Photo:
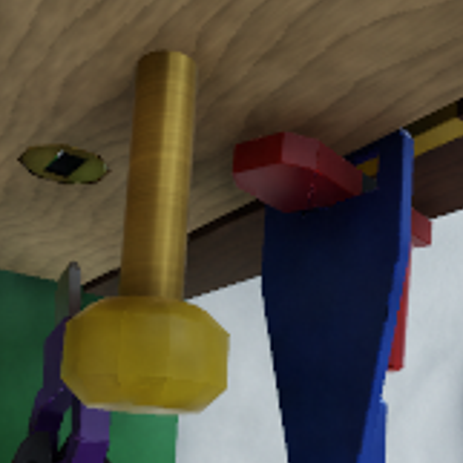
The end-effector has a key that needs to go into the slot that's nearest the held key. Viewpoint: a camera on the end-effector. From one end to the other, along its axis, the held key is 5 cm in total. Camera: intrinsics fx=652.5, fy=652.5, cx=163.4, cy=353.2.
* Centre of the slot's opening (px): (64, 165)
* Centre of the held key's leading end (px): (68, 268)
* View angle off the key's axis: 62 degrees
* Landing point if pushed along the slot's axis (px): (78, 178)
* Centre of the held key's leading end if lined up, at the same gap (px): (54, 258)
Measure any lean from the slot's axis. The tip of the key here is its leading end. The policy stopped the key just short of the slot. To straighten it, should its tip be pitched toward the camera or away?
Its tip should be pitched toward the camera.
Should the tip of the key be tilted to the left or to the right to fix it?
The tip should be tilted to the right.
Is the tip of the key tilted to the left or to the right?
The tip is tilted to the left.
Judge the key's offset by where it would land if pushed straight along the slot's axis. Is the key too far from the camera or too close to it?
Too far from the camera, by 6.4 mm.
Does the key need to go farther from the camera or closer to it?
Closer to the camera, by 6.4 mm.
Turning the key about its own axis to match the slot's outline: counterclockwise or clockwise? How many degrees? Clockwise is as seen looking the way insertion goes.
Unclear from this view: somewhere between 31 degrees clockwise and 2 degrees counterclockwise. A closer look or another angle would help.
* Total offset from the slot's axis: 7.2 mm
